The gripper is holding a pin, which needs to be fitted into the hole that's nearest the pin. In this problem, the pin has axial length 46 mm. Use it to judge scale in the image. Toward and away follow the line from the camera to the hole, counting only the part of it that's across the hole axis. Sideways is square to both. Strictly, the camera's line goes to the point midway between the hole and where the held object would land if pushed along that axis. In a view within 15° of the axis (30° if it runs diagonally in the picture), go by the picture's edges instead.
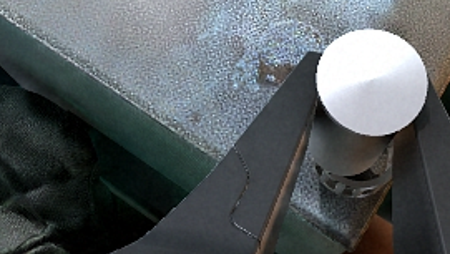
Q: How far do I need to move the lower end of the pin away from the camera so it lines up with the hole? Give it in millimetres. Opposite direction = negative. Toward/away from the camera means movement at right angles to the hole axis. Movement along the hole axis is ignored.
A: 2.8
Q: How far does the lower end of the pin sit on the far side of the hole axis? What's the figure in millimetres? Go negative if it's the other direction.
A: -2.8
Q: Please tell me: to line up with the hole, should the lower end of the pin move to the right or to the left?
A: Right
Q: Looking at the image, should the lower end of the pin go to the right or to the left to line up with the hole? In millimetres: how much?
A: Right, 4.2 mm
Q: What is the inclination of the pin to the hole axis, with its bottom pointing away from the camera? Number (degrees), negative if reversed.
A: 1
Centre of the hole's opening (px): (360, 142)
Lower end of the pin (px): (344, 137)
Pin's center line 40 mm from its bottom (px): (368, 88)
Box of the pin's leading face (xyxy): [306, 101, 382, 176]
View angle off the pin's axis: 15°
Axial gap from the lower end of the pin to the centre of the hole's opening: 6.4 mm
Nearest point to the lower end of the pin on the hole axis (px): (363, 136)
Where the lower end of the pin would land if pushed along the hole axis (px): (341, 143)
